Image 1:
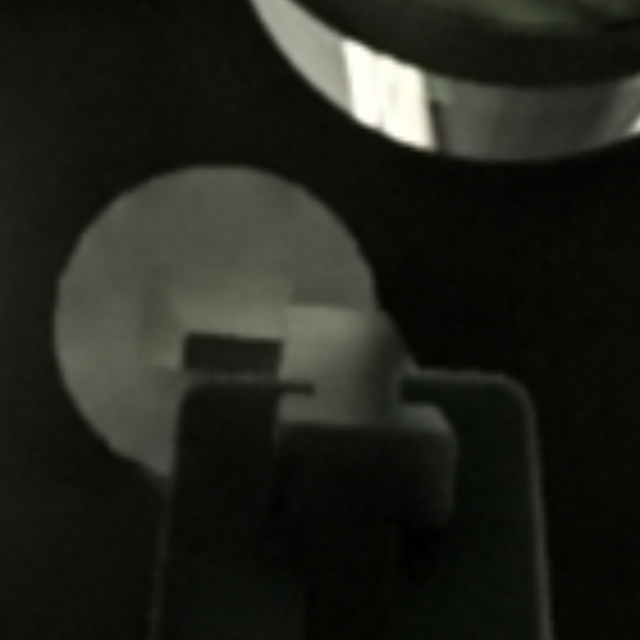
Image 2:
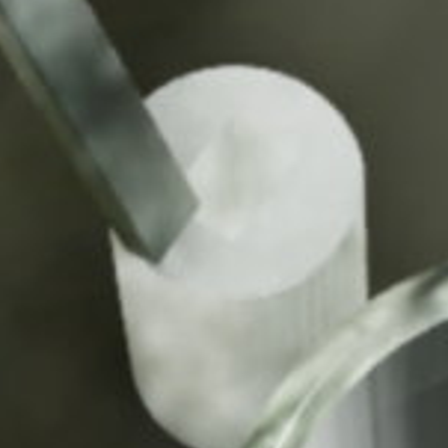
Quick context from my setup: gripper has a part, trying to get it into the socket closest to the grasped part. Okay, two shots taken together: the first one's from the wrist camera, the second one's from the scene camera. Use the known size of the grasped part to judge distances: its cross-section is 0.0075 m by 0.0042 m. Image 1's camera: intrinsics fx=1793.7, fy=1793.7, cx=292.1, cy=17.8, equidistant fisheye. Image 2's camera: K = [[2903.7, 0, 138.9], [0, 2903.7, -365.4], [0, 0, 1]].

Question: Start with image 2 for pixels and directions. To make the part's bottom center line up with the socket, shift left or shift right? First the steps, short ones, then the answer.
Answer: Bottom at [164, 228], socket at [233, 177]
Gap along the axis ≈ 3.6 mm
Pushed straight in, it lands at [166, 247]
Its miss has a component of 73.7 px left
Scale that way ≈ 10.65 px/mm
Offset = 73.7 / 10.65 = 6.9 mm
Final answer: right

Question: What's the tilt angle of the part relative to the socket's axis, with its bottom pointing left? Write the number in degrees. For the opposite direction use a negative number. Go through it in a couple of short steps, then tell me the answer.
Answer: Bottom at [164, 228]
30 mm back along its center line: [50, 37]
If it were straight, that would be at [142, 59]
The difference has a component of 89.6 px left
At about 11.79 px/mm, that's 89.6 / 11.79 = 7.6 mm
Its upper end leans asin(7.6 / 30) = 15° that way, so its bottom points right
Final answer: -15

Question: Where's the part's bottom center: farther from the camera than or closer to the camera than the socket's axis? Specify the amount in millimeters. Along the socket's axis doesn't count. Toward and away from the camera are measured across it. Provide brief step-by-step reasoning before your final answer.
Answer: Image 2: bottom at [164, 228], socket at [233, 177]
Image 1: bottom at [336, 336], socket at [214, 320]
Let g be the gap along the axis, d the offset away from image 2's camera, and s the offset to the right in image 2
s ≈ -6.9 mm
In image 2 it looks -4.1 mm out along the axis: 0.48 g + 0.88 d + 0.02 s = -4.1
In image 1 it looks 7.6 mm across the axis (right is positive): -0.98 d - 0.17 s = 7.6
Solving: g = 3.8 mm, d = -6.6 mm
Final answer: closer, 6.6 mm

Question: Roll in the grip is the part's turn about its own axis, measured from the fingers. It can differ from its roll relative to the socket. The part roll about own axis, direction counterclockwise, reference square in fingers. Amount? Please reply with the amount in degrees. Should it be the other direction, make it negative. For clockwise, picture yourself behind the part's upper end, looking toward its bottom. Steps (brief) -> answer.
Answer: Across its bottom, its midline runs from [141, 260] to [186, 196]
Square in the fingers, that would run from [142, 261] to [186, 196]
So it's rolled about 2° clockwise
Final answer: -2

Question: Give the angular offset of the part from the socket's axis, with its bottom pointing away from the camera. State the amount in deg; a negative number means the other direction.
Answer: -8

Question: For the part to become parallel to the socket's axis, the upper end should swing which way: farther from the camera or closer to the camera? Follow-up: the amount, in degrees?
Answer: closer, 8 degrees
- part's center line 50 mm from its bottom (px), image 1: [357, 446]
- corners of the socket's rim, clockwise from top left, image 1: [147, 263], [293, 276], [282, 379], [134, 364]
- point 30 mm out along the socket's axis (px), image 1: [169, 224]
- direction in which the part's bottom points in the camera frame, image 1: [0.00, 0.08, 1.00]
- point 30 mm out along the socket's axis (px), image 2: [218, 7]
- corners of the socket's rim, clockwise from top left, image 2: [232, 113], [301, 154], [233, 243], [164, 200]
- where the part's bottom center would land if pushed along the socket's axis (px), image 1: [337, 345]

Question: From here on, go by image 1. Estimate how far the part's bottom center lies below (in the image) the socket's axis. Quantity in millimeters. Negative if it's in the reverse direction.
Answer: 1.9
